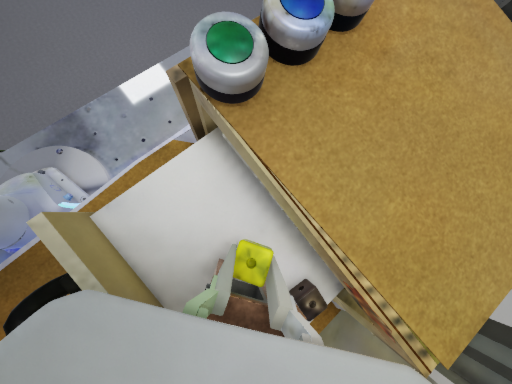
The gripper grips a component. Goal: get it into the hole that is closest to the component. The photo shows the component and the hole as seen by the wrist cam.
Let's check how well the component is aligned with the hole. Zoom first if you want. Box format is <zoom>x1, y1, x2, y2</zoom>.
<zoom>200, 220, 300, 320</zoom>
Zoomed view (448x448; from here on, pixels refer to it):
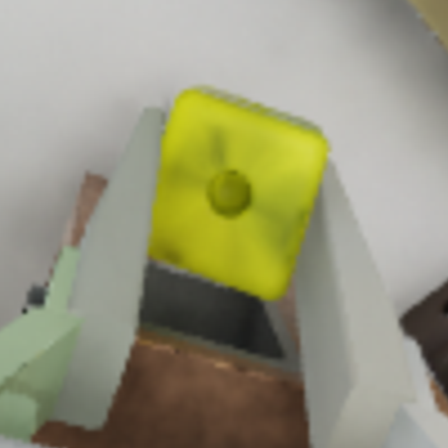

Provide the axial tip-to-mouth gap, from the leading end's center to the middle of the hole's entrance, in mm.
9.7

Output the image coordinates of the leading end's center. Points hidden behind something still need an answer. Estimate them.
(208, 259)

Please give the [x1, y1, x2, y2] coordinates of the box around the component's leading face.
[124, 218, 280, 309]

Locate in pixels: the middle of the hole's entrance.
(195, 304)

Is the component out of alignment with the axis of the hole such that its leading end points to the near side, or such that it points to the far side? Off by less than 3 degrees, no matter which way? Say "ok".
ok

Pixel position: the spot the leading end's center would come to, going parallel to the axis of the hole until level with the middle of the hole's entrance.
(194, 304)

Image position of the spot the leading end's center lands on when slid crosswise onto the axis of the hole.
(209, 260)

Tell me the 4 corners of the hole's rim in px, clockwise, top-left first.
(116, 254), (260, 297), (288, 363), (115, 313)

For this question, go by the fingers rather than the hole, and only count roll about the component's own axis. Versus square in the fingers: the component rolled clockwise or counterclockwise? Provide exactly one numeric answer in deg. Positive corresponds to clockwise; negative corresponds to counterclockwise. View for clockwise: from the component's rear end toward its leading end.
10

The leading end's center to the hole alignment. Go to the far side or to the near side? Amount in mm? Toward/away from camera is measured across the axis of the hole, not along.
Can't tell exactly from this view: probably between 3.0 mm to the near side and 10.0 mm to the far side. A closer look or another angle would help.

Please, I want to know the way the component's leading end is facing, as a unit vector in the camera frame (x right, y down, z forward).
[-0.32, 0.93, -0.18]
